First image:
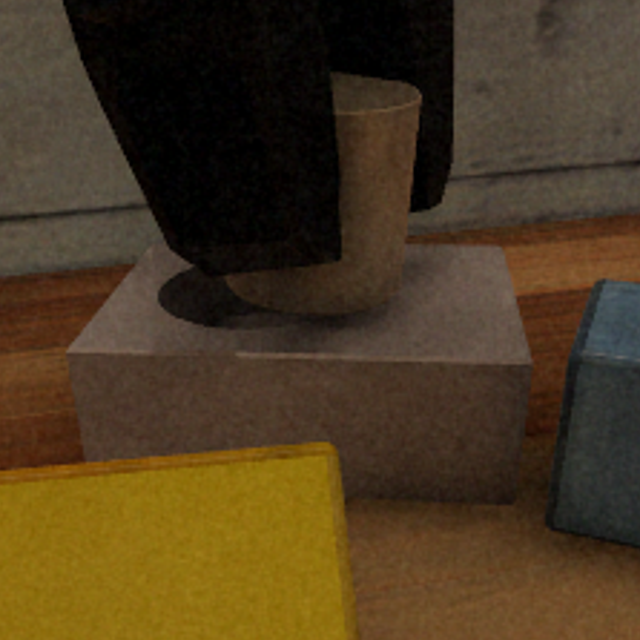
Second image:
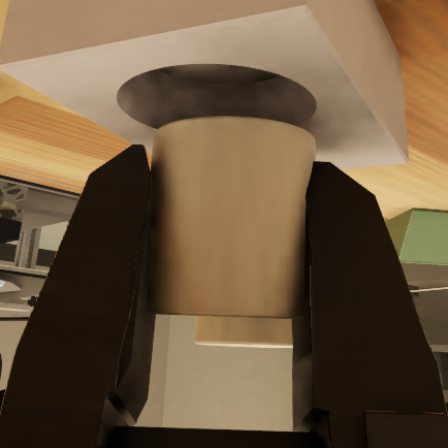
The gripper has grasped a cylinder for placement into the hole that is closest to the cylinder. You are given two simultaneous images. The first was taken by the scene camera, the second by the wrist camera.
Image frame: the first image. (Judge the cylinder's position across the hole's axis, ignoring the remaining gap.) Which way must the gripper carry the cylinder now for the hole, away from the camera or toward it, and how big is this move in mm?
Away from the camera, 2.5 mm.
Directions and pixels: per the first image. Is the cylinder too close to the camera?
Yes.
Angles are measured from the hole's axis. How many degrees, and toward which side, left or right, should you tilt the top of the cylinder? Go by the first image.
3 degrees, left
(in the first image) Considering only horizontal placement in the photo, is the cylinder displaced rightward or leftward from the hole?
It's displaced rightward.
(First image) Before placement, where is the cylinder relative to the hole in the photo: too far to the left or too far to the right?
It's too far to the right.
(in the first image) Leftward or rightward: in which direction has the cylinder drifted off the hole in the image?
Rightward
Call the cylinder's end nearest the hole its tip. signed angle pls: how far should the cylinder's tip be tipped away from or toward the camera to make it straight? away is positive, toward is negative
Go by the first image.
-2°
